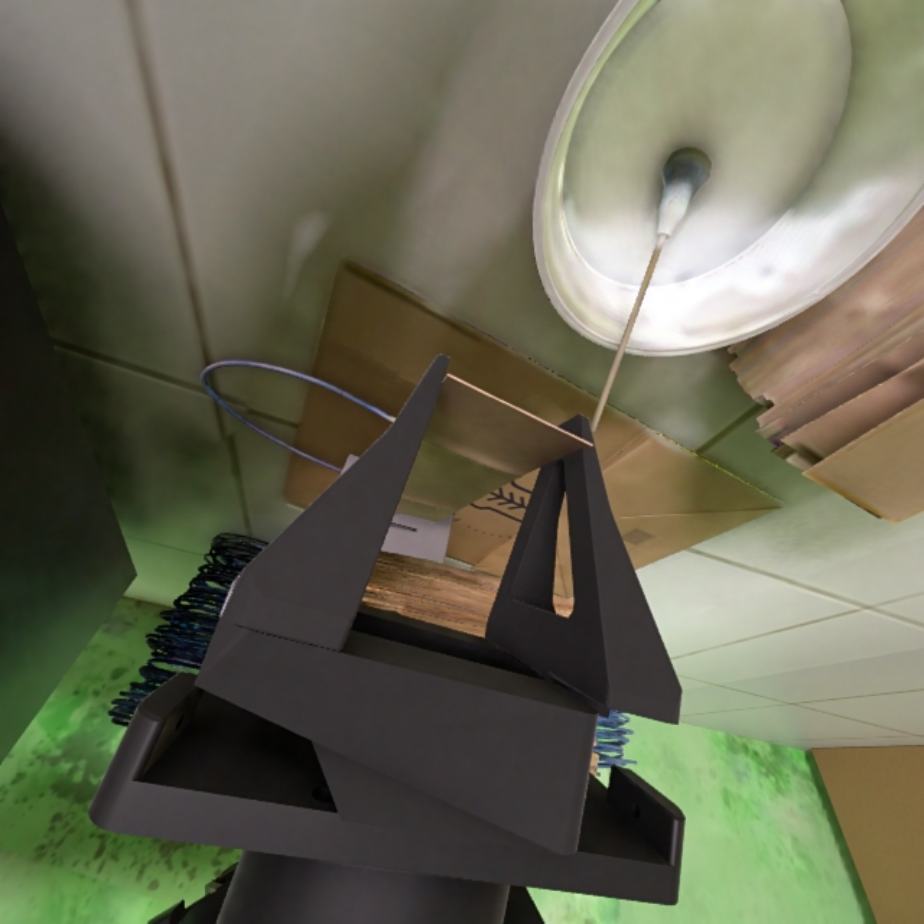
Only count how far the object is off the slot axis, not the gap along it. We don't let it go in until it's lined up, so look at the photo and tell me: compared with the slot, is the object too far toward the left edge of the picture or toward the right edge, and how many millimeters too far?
Toward the right edge, 12.5 mm
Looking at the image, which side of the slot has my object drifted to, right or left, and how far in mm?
Right, 12.5 mm
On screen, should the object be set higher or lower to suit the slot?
lower
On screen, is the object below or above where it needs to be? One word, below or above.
above
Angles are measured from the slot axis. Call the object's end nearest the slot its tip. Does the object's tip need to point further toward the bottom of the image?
No
